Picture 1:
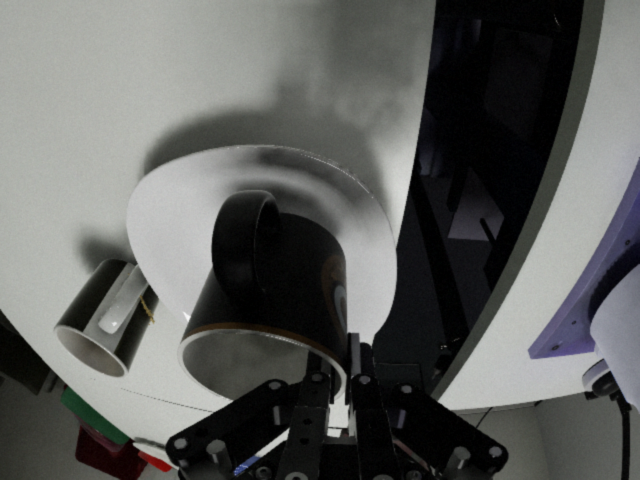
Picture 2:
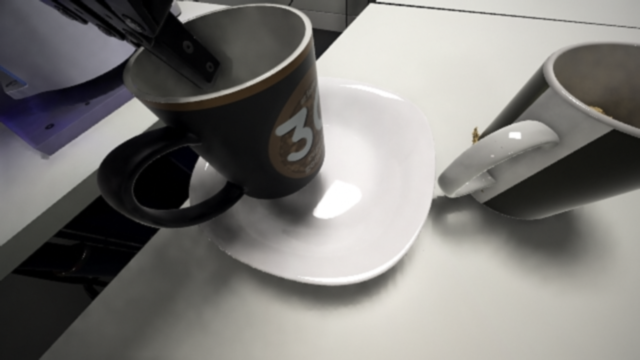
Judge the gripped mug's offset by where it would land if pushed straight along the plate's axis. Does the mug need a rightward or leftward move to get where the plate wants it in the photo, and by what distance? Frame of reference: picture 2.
Rightward, 36.2 mm
